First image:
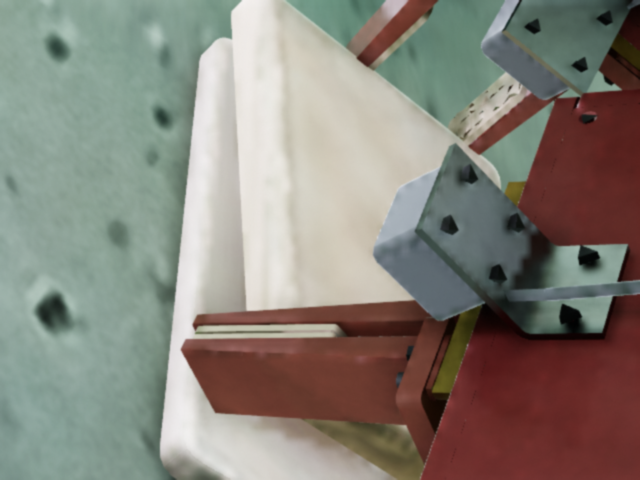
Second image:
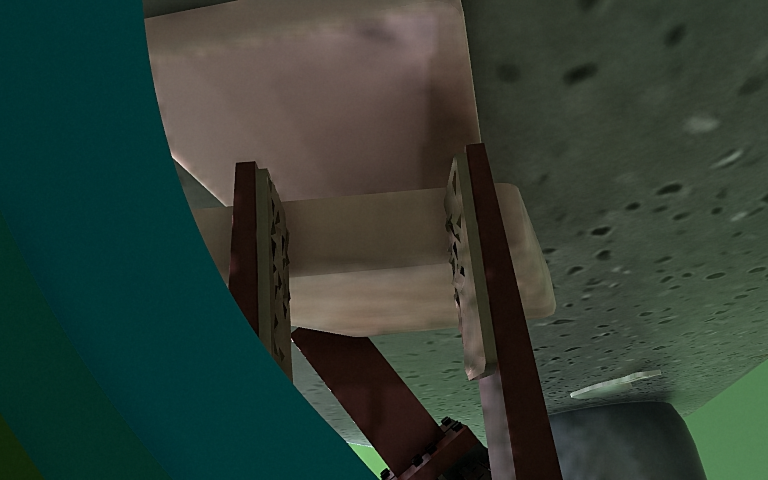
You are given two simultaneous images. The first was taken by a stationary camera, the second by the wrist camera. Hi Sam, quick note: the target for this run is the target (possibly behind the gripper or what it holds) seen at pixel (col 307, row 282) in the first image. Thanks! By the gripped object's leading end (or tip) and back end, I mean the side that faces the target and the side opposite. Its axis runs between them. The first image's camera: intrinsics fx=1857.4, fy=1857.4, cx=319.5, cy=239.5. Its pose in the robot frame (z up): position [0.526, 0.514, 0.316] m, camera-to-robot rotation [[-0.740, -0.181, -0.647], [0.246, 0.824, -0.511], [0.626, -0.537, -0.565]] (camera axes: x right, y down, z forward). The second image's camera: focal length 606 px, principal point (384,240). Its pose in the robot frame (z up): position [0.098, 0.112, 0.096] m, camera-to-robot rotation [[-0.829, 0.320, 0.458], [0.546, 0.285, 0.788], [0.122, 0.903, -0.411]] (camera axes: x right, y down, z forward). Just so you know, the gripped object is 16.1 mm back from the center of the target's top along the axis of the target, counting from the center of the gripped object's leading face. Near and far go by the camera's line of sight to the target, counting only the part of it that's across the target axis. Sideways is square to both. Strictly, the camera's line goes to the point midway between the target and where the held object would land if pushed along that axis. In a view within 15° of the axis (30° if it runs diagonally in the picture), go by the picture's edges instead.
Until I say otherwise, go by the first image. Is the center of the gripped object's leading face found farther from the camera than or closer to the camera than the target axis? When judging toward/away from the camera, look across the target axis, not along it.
farther
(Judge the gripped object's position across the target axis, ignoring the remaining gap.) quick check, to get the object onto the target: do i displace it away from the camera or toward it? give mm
toward the camera, 2 mm
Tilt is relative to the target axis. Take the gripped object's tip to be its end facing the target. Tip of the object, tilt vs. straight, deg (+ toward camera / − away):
-8°
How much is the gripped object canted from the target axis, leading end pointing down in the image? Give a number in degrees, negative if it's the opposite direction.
-1
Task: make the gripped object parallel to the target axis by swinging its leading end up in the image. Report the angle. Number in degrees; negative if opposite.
-1
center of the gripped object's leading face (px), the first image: (355,259)
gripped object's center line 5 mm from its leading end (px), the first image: (365,251)
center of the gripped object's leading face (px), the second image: (385,257)
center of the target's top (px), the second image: (365,212)
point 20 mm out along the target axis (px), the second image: (373,271)
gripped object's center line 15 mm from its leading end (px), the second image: (390,307)
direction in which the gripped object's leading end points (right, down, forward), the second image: [-0.09, -0.95, 0.28]
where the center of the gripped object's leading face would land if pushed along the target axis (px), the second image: (379,210)
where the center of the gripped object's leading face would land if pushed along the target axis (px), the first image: (319,289)
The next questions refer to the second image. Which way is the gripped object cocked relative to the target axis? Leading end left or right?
right
